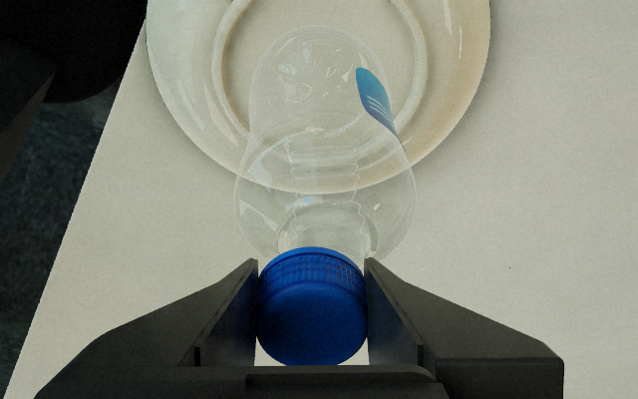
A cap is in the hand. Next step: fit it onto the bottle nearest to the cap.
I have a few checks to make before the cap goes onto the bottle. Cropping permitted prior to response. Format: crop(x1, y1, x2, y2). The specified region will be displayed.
crop(210, 140, 460, 390)
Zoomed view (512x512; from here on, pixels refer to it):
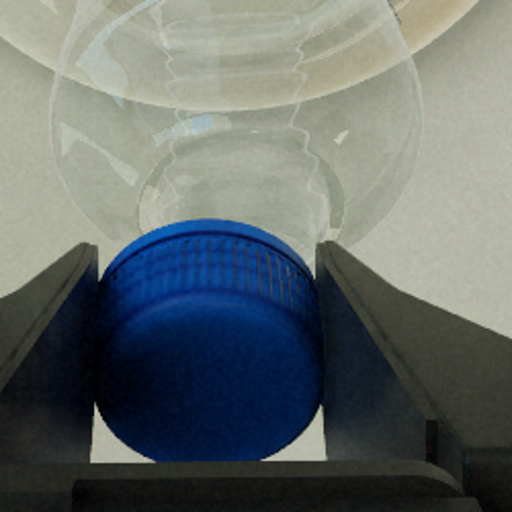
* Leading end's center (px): (207, 310)
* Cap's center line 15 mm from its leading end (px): (209, 383)
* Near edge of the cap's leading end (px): (202, 217)
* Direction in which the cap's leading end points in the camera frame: [-0.03, -0.51, 0.86]
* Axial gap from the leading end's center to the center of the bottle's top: 4 mm
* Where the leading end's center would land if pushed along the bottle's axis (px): (206, 290)
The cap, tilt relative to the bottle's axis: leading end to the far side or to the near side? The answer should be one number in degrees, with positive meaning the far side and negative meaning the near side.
4.4
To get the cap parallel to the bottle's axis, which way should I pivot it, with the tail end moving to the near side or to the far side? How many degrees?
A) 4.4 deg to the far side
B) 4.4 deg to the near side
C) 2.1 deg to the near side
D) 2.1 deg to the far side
A
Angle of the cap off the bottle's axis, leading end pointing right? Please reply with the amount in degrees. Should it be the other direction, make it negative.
-0.4
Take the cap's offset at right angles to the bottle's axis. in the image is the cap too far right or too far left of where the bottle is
too far left
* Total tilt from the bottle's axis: 4.4 deg
